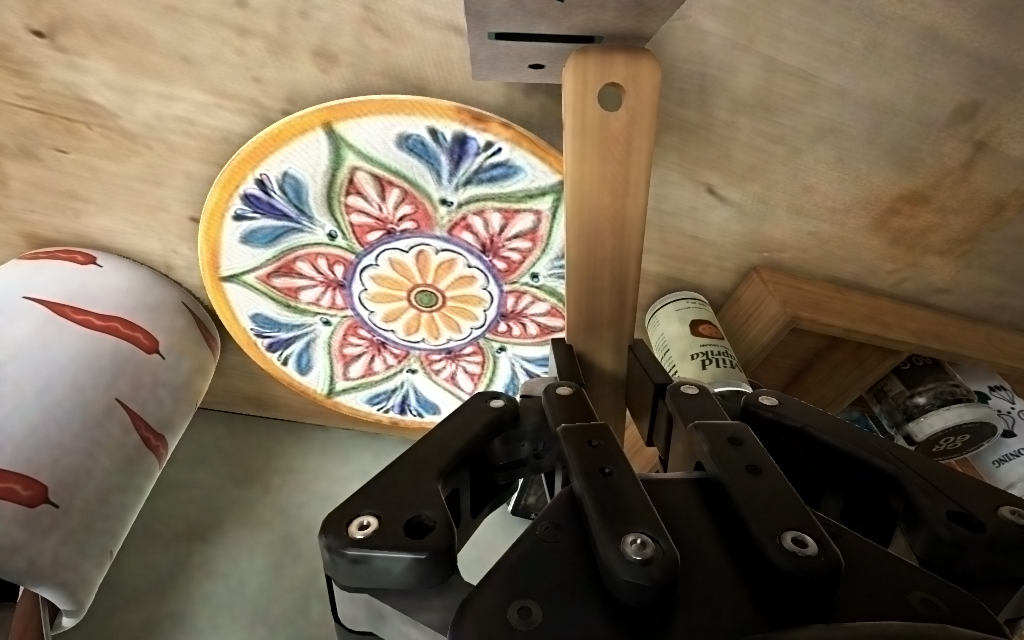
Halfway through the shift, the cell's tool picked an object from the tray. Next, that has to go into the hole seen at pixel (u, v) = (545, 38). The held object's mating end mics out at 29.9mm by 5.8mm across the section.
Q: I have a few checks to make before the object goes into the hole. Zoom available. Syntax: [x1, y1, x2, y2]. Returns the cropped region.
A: [400, 0, 900, 500]
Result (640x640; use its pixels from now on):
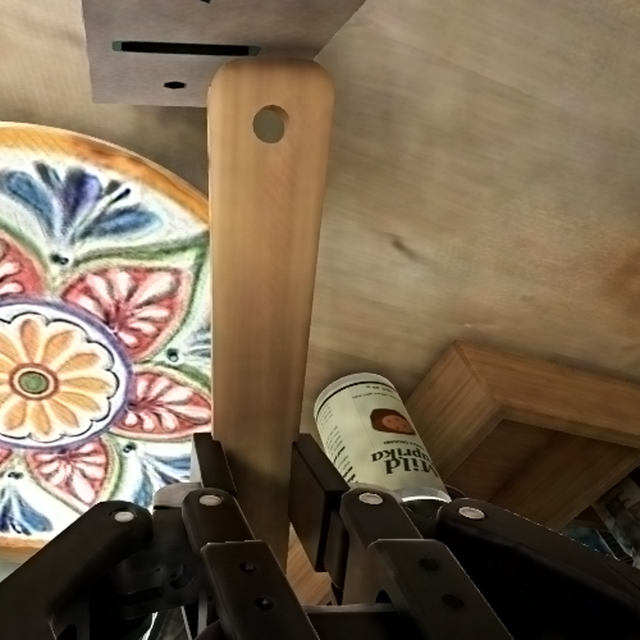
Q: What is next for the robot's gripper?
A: Swing the object's back end 3 degrees to the near side, pivoting on its leading end. Shift the object 0.020 m left and 0.003 m to the near side. Then guide it straight in.
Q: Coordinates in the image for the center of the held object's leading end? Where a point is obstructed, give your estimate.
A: (272, 61)
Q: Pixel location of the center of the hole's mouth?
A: (186, 48)
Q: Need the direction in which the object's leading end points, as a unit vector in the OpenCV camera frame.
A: [0.01, -0.97, -0.25]
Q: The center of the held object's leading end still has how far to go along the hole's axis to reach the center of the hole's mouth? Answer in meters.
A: 0.002 m
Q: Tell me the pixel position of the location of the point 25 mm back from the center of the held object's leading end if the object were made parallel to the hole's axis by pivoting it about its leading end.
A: (265, 172)
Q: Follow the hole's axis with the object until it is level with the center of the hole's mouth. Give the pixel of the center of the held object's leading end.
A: (272, 51)
